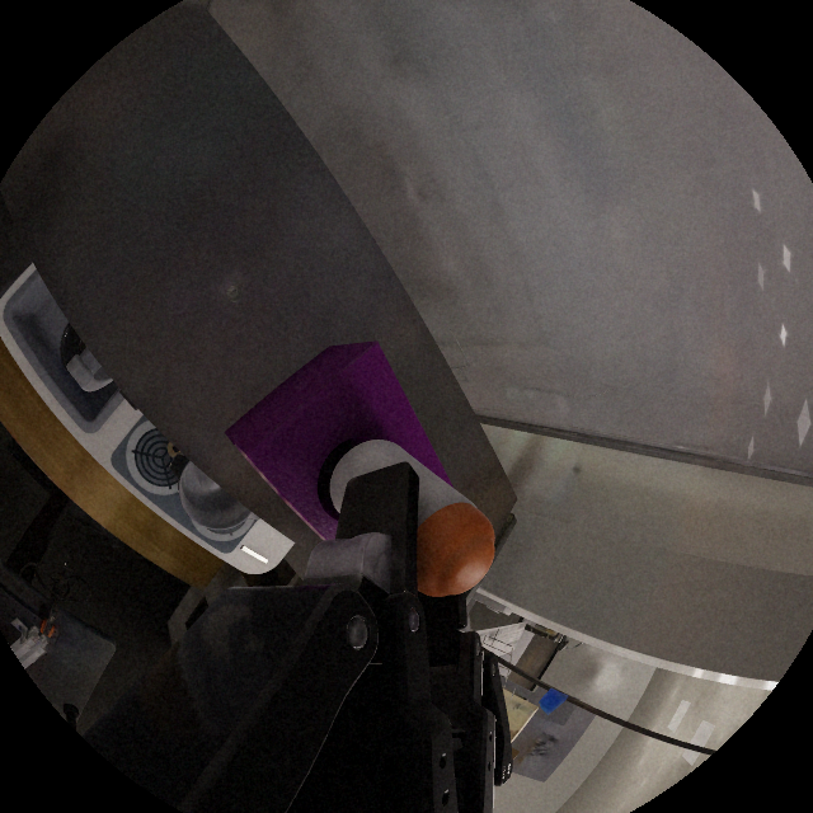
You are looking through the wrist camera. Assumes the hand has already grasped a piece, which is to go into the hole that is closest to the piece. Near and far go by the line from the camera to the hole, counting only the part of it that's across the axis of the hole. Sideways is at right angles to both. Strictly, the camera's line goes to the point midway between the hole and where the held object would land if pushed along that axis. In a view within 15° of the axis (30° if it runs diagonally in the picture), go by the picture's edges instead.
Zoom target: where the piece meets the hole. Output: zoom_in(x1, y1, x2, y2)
zoom_in(270, 290, 610, 630)
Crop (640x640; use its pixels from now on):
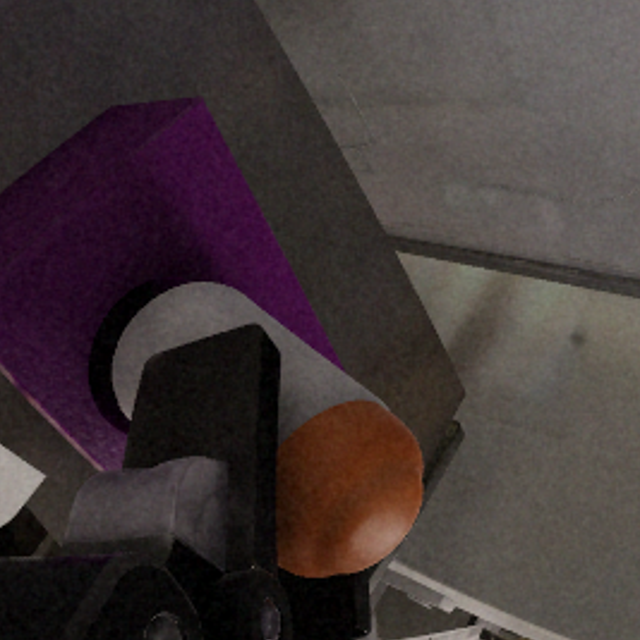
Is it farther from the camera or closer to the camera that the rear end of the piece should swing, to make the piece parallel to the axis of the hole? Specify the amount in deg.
Farther, 2 degrees
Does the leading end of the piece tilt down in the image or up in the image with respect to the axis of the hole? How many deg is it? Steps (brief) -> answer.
Leading end at (185, 355)
50 mm back along its center line: (341, 495)
If it were straight, that would be at (381, 438)
The difference has a component of 67.6 px down in the image
At about 6.56 px/mm, that's 67.6 / 6.56 = 10.3 mm
Its rear end leans asin(10.3 / 50) = 12° that way, so its leading end points up in the image
Answer: Up, 12 degrees
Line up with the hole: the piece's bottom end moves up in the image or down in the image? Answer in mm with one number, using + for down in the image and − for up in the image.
2.8
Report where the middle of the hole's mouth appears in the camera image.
(163, 359)
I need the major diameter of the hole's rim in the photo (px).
166 px
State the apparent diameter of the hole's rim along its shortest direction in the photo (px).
132 px
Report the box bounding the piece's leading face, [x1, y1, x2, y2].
[110, 281, 252, 423]
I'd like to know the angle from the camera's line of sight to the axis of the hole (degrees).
38 degrees
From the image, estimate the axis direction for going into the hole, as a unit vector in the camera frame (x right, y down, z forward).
[-0.67, -0.10, 0.73]
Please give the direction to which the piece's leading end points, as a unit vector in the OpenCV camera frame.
[-0.55, -0.26, 0.80]
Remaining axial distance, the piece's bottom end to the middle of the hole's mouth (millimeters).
3.8 mm
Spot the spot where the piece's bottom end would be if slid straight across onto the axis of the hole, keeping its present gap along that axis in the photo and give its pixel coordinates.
(173, 364)
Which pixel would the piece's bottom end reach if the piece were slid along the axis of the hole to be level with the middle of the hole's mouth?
(174, 350)
